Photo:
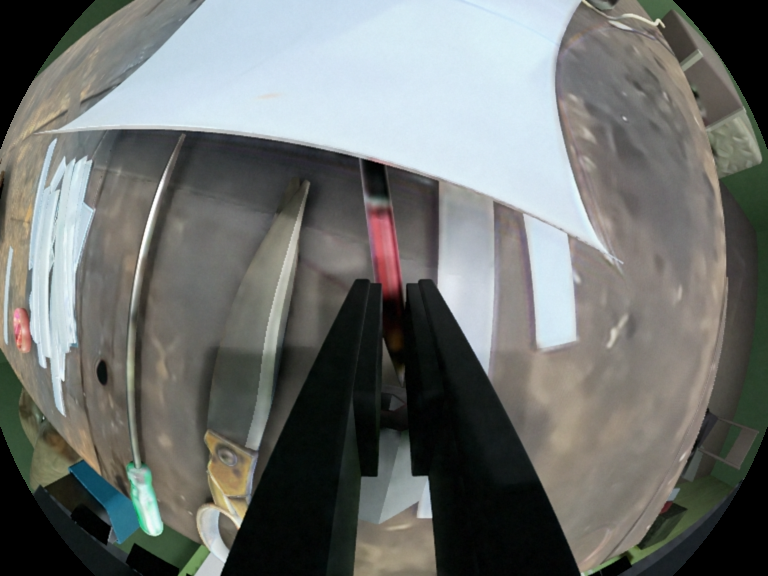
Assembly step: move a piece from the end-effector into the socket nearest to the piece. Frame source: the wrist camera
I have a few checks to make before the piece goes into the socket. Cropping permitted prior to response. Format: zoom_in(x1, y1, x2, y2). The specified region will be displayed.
zoom_in(310, 230, 500, 420)
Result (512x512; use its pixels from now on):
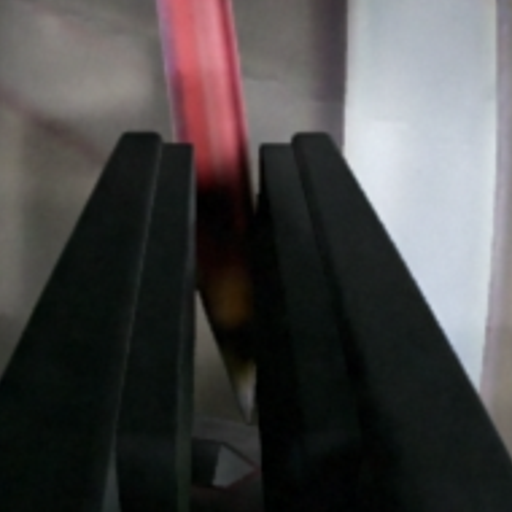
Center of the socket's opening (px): (190, 459)
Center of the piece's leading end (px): (247, 422)
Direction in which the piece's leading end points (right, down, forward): [0.13, 0.99, 0.04]
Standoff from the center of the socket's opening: 1.6 mm
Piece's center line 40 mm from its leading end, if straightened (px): (316, 46)
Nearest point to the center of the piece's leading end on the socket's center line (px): (193, 443)

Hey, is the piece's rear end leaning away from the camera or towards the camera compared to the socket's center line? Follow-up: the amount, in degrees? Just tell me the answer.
Towards, 6 degrees

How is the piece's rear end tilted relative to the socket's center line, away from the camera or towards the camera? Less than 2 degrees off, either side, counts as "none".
Towards

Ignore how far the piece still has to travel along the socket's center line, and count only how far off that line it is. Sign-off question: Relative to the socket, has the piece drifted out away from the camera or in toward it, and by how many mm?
Out away from the camera, 9.6 mm

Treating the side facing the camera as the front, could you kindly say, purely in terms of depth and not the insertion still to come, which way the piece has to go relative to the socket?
Toward the front

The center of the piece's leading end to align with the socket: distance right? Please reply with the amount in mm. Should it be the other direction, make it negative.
-4.8

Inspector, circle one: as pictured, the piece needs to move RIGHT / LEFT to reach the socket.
Left

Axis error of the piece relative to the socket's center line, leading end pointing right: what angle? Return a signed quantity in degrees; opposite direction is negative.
17

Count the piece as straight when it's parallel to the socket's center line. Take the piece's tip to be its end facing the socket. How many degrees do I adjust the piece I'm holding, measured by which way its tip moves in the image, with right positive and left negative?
-17°
